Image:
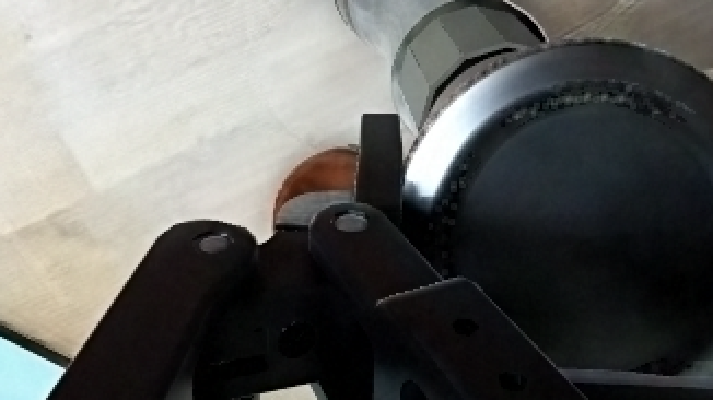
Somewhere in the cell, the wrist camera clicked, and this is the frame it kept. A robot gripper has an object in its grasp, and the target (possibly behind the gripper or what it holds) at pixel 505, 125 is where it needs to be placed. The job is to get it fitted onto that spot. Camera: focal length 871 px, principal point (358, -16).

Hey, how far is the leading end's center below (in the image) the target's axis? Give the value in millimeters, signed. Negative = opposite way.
+0.7

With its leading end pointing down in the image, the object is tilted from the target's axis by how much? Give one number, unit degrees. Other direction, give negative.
+11.7

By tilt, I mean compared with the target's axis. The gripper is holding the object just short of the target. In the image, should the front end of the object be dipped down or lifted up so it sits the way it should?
up

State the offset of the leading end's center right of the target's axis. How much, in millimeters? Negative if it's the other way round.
+0.1

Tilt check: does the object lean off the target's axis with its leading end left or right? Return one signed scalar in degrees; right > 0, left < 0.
+5.8
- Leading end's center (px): (524, 156)
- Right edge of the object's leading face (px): (632, 154)
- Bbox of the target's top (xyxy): [421, 44, 587, 202]
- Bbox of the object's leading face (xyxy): [418, 50, 631, 262]
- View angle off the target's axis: 26.8 degrees
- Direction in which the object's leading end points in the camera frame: [0.01, -0.03, 1.00]
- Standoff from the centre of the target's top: 17.2 mm
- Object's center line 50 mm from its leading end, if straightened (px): (605, 277)
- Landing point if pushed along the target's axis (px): (505, 127)
